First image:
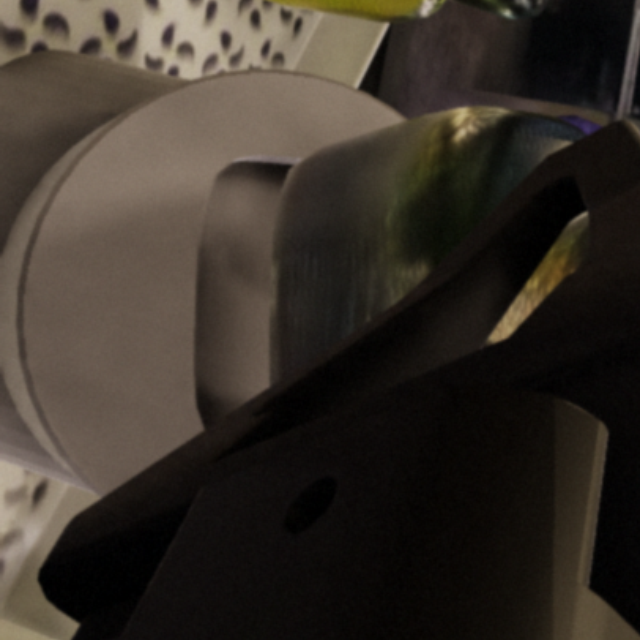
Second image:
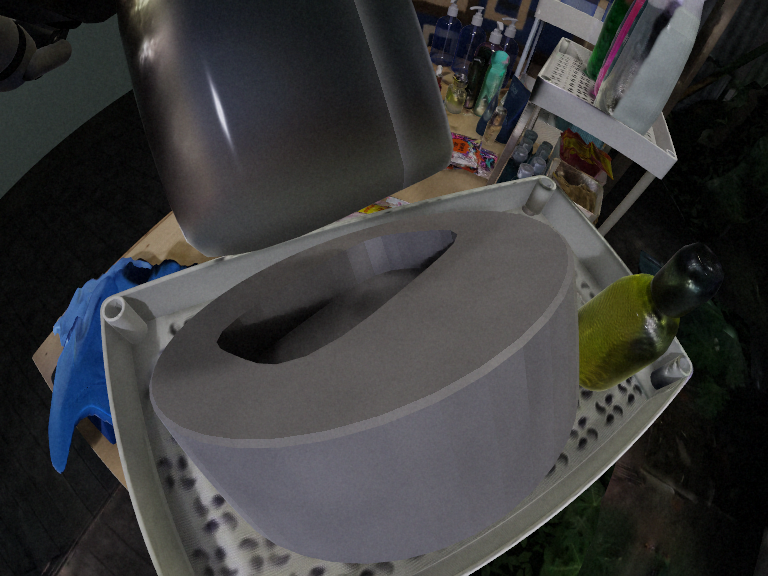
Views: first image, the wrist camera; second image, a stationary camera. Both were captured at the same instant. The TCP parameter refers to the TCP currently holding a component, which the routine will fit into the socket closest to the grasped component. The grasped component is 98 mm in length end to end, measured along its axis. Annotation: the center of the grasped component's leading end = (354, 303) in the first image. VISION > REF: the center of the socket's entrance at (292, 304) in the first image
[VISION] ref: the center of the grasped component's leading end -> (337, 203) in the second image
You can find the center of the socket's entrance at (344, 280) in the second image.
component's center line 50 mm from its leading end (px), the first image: (484, 306)
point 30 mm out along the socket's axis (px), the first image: (349, 306)
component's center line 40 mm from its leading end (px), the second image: (283, 31)
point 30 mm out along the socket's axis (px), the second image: (301, 158)
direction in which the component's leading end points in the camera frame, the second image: [0.28, 0.89, 0.37]
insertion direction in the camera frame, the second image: [0.29, 0.88, 0.37]
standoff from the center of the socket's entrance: 18 mm
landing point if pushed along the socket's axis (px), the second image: (363, 279)
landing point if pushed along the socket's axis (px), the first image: (319, 302)
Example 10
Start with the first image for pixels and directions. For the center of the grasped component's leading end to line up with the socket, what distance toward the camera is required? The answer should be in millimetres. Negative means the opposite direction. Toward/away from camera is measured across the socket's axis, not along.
6
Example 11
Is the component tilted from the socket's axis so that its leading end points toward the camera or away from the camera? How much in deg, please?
toward, 1 degree
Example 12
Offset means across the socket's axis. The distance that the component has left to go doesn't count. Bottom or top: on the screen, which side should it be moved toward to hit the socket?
bottom
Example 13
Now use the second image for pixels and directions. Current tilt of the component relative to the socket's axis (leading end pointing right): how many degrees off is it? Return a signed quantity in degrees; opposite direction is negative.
-1
